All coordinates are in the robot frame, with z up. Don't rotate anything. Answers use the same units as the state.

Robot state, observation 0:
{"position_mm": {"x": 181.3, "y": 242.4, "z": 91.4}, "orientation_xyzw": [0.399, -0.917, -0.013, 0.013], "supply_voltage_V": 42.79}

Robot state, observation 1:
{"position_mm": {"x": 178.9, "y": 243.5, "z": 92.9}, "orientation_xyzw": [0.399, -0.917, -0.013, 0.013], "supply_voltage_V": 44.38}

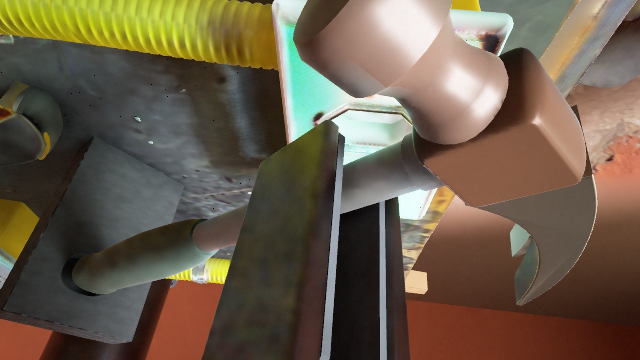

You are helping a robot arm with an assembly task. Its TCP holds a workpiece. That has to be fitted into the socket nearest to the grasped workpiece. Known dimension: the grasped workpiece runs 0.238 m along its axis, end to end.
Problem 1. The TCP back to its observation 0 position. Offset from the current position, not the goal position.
{"x": 2.4, "y": -1.1, "z": -1.5}
